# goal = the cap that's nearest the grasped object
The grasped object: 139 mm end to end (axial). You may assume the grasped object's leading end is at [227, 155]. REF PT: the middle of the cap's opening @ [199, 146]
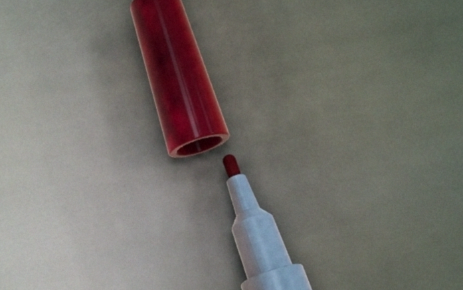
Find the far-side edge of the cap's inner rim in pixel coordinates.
[201, 151]

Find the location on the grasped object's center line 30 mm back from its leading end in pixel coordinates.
[265, 259]

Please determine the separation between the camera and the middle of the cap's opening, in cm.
14.5 cm

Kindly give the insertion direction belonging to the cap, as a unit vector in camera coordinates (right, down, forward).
[-0.28, -0.95, 0.16]

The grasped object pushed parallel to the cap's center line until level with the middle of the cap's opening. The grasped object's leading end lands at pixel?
[223, 142]

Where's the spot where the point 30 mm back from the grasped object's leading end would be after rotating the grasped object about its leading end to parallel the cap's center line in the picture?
[261, 263]

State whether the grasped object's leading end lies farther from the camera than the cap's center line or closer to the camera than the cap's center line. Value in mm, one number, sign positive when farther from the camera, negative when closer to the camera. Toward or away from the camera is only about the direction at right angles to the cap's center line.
4.2

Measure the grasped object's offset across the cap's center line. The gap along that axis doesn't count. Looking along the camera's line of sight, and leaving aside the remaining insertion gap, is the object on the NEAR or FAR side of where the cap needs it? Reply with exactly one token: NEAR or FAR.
FAR

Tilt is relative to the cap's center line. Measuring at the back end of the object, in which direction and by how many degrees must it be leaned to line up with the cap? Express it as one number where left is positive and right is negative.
+2°

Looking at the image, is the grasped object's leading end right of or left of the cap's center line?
Right

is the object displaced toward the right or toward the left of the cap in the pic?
toward the right

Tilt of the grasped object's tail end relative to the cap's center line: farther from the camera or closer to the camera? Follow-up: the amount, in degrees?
Closer, 11°

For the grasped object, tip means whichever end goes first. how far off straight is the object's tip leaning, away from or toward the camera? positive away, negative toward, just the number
+11°
